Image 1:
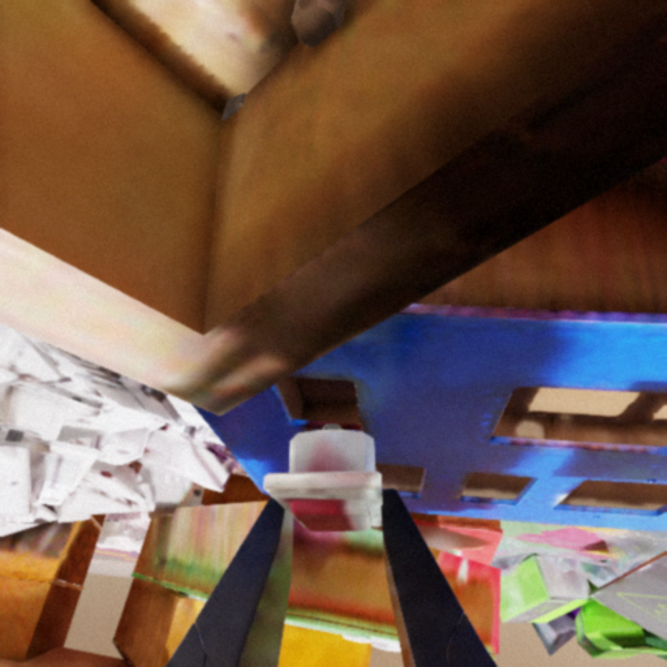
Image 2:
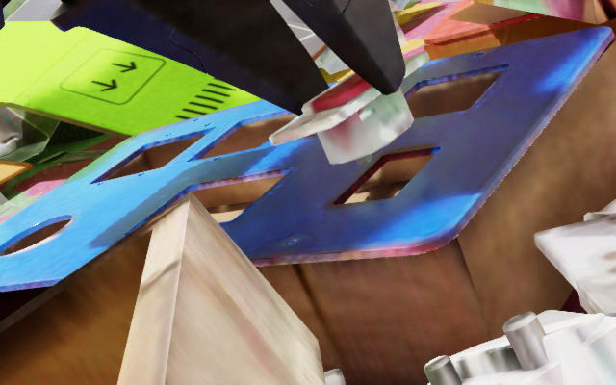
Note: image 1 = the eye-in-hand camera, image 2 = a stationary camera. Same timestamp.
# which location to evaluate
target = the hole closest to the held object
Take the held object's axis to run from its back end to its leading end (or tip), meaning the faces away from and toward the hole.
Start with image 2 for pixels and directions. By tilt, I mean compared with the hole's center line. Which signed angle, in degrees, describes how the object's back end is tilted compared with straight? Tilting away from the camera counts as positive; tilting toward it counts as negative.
+6°
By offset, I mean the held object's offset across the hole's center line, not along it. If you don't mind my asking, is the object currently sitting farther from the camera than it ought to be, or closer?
farther
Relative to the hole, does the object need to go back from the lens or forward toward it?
Forward toward the lens, 6.1 mm.
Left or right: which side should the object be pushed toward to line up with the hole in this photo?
right
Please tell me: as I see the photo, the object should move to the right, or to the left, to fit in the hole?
To the right
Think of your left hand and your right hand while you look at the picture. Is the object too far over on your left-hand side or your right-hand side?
It's too far over on the left-hand side.
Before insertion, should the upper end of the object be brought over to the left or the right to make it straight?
right
